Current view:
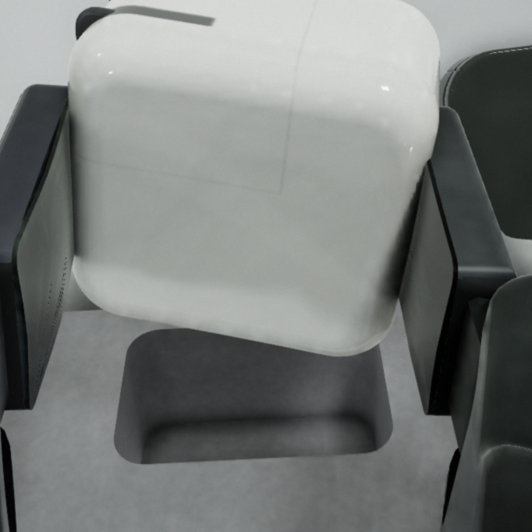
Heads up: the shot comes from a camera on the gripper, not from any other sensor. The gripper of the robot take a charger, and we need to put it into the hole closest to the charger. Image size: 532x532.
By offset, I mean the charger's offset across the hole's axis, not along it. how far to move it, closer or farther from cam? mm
farther, 9 mm
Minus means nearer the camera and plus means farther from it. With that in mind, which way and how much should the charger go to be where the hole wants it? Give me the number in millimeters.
+9 mm
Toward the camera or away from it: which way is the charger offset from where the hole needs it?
Toward
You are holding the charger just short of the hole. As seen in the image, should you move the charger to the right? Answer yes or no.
Yes
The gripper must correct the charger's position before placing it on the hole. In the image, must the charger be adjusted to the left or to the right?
To the right
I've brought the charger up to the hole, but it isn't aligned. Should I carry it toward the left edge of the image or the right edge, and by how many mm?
The right edge, 1 mm
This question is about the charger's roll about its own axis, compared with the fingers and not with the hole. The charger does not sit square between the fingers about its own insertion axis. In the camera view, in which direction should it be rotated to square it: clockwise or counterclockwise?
Counterclockwise
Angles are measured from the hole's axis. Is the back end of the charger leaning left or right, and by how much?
Right, 8°
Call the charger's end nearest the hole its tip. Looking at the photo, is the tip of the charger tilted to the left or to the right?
To the left.
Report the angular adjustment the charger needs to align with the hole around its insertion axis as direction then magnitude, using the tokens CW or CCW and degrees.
CCW 11
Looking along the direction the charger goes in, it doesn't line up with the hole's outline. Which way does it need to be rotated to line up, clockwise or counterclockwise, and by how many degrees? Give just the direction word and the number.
counterclockwise 11
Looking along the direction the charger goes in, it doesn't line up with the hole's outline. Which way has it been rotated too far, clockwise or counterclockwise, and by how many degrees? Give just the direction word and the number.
clockwise 11
